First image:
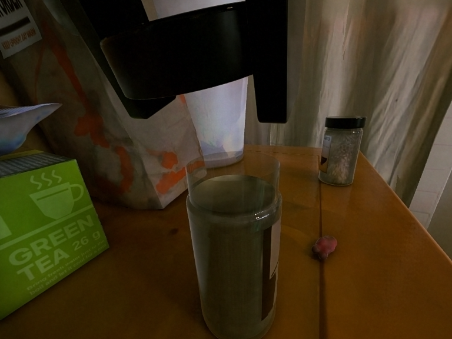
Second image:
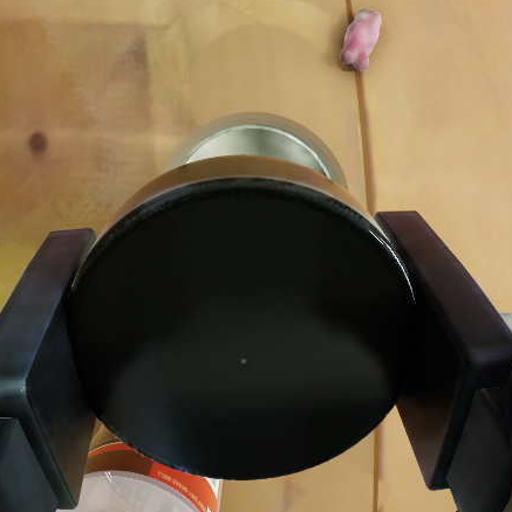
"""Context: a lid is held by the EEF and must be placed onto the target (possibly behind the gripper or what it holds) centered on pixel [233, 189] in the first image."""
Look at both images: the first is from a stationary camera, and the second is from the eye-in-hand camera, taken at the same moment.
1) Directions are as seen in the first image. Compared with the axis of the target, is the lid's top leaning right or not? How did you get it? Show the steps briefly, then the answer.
Leading end at [199, 74]
10 mm back along its center line: [189, 35]
If it were straight, that would be at [196, 36]
The difference has a component of 5.3 px left
At about 3.53 px/mm, that's 5.3 / 3.53 = 1.5 mm
Its top leans asin(1.5 / 10) = 9° that way, so its leading end points right
Answer: No

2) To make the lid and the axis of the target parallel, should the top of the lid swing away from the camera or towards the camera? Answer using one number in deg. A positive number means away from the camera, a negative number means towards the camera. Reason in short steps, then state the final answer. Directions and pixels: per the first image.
If it were straight, the lid would be seen about 99° from end-on
It's seen about 83° from end-on
Its top leans 99 - 83 = 16° towards the camera, so its leading end points away from the camera
Answer: 16

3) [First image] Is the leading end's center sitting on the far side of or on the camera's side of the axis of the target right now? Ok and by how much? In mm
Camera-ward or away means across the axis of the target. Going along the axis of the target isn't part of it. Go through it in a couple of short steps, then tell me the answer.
Leading end at [199, 74], target at [233, 189]
Gap along the axis ≈ 45.8 mm
Pushed straight on, it lands at [211, 203]
Its miss has a component of 12.8 px towards the camera
Scale that way ≈ 1.12 px/mm
Offset = 12.8 / 1.12 = 11.4 mm
Answer: Camera's side, 11.4 mm

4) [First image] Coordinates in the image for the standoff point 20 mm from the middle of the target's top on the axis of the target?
[231, 146]

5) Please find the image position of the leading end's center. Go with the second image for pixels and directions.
[241, 310]

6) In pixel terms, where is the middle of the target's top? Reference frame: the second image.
[252, 209]

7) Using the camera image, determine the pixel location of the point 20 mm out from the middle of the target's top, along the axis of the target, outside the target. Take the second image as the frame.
[253, 208]

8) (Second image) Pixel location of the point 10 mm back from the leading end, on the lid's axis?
[242, 349]

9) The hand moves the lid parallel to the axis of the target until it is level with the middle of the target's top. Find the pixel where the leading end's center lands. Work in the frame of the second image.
[245, 274]

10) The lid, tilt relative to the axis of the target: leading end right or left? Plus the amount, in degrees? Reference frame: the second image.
Left, 2°

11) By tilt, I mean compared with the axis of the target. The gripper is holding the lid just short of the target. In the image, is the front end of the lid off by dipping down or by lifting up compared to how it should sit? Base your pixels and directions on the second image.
up

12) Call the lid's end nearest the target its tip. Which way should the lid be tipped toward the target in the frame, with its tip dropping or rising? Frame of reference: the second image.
dropping
